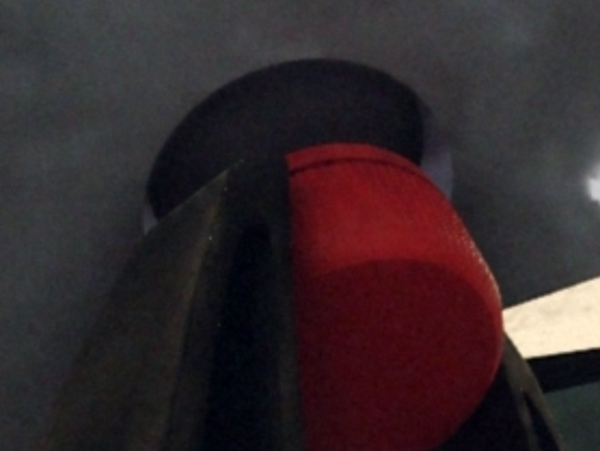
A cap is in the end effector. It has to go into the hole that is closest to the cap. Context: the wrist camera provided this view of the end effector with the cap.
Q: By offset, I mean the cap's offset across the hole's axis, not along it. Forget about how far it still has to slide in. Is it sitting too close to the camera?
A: No
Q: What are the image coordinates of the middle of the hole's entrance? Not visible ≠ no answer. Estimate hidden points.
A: [305, 204]
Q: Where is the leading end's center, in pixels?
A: [327, 262]
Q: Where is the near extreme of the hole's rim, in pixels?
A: [257, 69]
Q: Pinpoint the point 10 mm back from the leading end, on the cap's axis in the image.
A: [349, 324]
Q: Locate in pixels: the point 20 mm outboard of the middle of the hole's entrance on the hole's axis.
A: [348, 326]
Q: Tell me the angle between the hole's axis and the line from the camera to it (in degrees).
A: 35
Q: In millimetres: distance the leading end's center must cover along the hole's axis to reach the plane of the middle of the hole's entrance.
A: 4 mm
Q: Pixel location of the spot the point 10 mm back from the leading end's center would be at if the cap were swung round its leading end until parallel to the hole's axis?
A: [349, 324]
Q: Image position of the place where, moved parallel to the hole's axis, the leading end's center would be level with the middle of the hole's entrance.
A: [320, 244]
